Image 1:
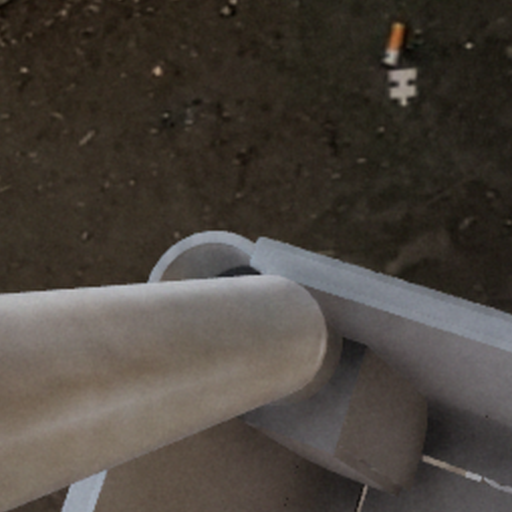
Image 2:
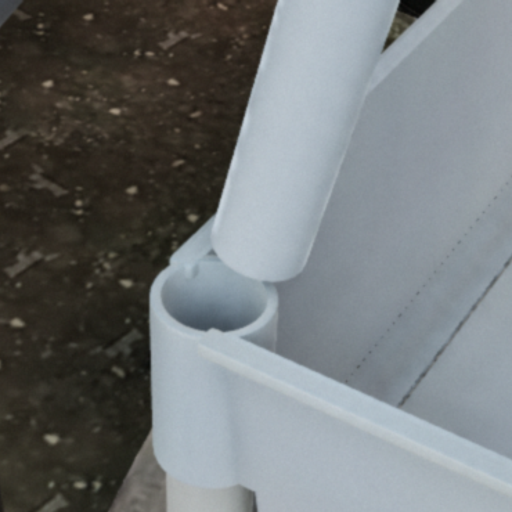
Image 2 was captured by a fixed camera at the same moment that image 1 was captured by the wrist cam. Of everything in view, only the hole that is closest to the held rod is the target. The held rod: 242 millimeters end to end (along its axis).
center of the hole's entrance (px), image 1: [210, 303]
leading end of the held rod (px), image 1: [269, 335]
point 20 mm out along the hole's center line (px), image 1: [153, 273]
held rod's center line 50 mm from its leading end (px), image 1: [130, 368]
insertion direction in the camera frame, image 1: [0.38, 0.37, 0.85]
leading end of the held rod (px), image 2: [258, 249]
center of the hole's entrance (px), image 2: [214, 295]
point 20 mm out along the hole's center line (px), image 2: [217, 179]
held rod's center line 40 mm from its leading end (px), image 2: [337, 4]
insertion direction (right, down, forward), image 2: [-0.11, 0.64, 0.76]
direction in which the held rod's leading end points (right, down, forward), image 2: [-0.31, 0.62, 0.72]
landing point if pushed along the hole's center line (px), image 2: [257, 264]
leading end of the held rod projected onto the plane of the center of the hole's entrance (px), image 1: [276, 338]

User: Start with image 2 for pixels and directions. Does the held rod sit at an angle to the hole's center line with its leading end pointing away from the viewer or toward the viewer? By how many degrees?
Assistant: 0 degrees

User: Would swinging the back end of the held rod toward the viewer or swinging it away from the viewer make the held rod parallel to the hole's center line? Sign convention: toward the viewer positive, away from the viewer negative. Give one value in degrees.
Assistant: 0

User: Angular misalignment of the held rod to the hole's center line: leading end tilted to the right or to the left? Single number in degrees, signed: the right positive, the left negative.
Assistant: -12

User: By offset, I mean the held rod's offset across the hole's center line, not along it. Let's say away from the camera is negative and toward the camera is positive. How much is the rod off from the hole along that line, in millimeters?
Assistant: -7.4 mm
